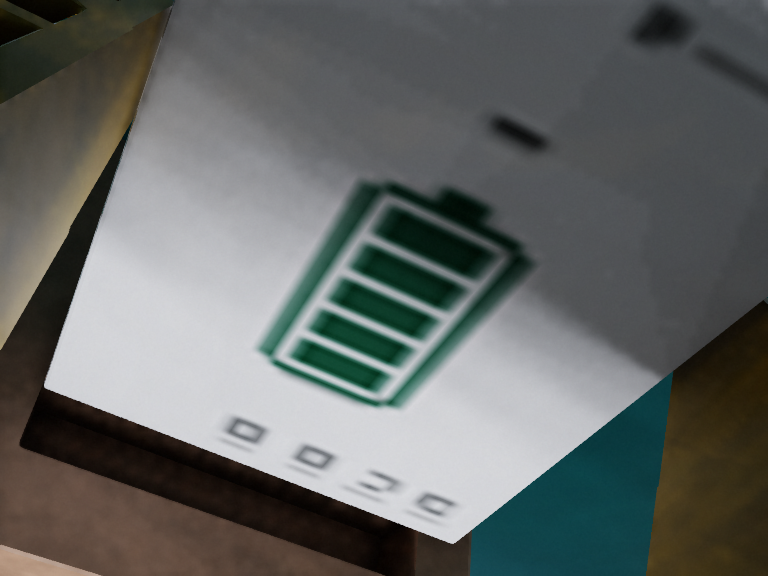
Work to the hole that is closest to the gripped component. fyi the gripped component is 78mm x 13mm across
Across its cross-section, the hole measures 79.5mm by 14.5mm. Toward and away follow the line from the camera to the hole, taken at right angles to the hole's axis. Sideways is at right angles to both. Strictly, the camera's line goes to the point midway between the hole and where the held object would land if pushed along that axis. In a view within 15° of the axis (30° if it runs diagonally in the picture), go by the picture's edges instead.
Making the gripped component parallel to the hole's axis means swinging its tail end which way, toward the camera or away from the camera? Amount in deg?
away, 2°

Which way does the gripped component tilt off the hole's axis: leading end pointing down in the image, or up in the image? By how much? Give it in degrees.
down, 9°

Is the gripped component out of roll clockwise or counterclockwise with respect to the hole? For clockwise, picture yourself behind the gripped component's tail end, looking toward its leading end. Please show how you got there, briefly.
Across its leading end, its midline runs from (56, 358) to (456, 515)
Matched to the hole, that would run from (50, 373) to (457, 499)
So it's rolled about 5° clockwise
Answer: clockwise

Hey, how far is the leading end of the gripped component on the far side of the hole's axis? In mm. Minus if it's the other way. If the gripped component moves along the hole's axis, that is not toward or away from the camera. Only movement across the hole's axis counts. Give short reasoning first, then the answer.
Leading end at (267, 441), hole at (242, 485)
Gap along the axis ≈ 10.5 mm
Pushed straight in, it lands at (241, 461)
Its miss has a component of 13.7 px away from the camera
Scale that way ≈ 4.66 px/mm
Offset = 13.7 / 4.66 = 2.9 mm
Answer: 2.9
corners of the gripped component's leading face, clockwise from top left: (71, 330), (459, 485), (453, 546), (41, 388)
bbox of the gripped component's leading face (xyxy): [41, 330, 459, 546]
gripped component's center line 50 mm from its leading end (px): (390, 276)
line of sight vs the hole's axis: 32°
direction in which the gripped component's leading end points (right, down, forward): [-0.44, 0.58, 0.69]
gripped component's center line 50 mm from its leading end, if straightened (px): (431, 314)
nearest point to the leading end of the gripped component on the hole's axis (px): (269, 466)
